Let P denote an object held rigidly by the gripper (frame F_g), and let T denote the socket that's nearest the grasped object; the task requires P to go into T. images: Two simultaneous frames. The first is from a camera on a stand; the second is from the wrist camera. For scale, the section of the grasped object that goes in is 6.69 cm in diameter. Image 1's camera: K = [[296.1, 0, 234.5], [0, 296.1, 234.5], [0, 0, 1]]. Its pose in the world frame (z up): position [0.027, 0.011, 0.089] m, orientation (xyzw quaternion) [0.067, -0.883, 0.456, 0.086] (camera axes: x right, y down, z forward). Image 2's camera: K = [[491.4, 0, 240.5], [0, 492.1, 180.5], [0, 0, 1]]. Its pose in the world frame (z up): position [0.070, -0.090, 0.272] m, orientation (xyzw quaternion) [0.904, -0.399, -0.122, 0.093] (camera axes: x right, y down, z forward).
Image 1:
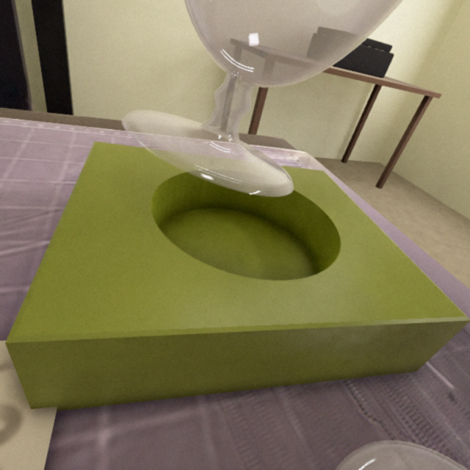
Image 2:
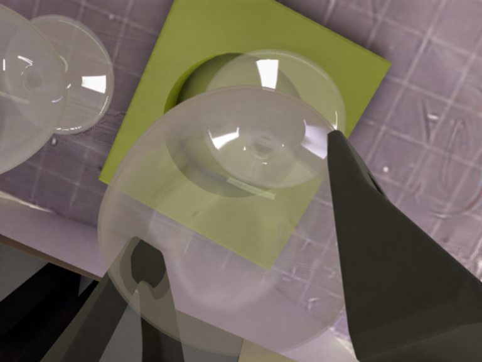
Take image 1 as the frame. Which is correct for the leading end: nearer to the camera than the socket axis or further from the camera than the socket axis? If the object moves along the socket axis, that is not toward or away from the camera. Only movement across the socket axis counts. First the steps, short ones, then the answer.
Image 1: leading end at (213, 152), socket at (248, 212)
Image 2: leading end at (271, 122), socket at (233, 128)
Let g be the gap along the axis, d the offset away from image 1's camera, and s the offset to the right in image 1
s ≈ -18.2 mm
In image 1 it looks 18.1 mm out along the axis: 0.87 g + 0.49 d + 0.05 s = 18.1
In image 2 it looks 10.7 mm across the axis (right is positive): 1.0 d + 0.01 s = 10.7
Solving: g = 15.7 mm, d = 10.9 mm
So: Further
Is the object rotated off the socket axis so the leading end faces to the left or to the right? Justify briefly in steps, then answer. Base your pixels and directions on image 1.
Leading end at (213, 152)
30 mm back along its center line: (244, 68)
If it were straight, that would be at (229, 63)
The difference has a component of 15.0 px to the right
At about 3.06 px/mm, that's 15.0 / 3.06 = 4.9 mm
Its back end leans asin(4.9 / 30) = 9° that way, so its leading end points to the left
So: Left
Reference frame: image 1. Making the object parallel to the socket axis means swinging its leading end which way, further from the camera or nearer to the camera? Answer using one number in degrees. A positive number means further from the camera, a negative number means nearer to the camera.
7
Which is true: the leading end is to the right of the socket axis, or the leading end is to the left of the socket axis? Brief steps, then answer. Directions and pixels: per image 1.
Leading end at (213, 152), socket at (248, 212)
Gap along the axis ≈ 15.7 mm
Pushed straight in, it lands at (206, 188)
Its miss has a component of 45.9 px to the left
Scale that way ≈ 2.52 px/mm
Offset = 45.9 / 2.52 = 18.2 mm
So: Left
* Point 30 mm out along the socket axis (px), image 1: (270, 134)
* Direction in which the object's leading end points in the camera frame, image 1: [-0.38, 0.81, 0.46]
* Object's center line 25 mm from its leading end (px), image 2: (264, 143)
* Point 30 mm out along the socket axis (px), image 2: (222, 139)
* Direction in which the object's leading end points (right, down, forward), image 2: [0.17, -0.45, 0.88]
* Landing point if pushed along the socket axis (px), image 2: (274, 117)
